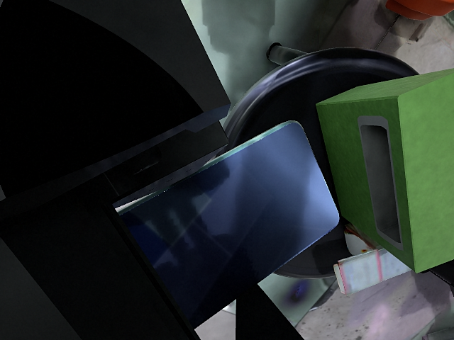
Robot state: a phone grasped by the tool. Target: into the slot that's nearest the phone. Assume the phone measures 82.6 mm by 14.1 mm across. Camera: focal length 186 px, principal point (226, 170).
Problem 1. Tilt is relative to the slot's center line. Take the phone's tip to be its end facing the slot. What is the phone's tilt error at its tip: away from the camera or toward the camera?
The tip is off by 11° away from the camera.

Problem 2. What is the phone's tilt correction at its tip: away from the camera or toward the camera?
The tip needs 11° toward the camera.

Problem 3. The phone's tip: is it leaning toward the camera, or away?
away

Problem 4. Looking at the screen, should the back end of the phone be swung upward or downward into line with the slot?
upward

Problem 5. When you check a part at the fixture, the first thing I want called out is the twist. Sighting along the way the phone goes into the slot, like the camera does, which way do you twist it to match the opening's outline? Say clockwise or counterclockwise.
clockwise

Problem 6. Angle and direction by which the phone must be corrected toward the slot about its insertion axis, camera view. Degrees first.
8° clockwise

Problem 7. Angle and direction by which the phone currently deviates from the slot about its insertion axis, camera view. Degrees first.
8° counterclockwise

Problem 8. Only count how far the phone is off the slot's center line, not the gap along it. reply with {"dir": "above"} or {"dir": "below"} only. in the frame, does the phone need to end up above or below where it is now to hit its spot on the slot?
{"dir": "below"}

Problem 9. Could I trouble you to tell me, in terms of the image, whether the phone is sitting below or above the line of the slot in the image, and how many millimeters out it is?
Above, 26 mm
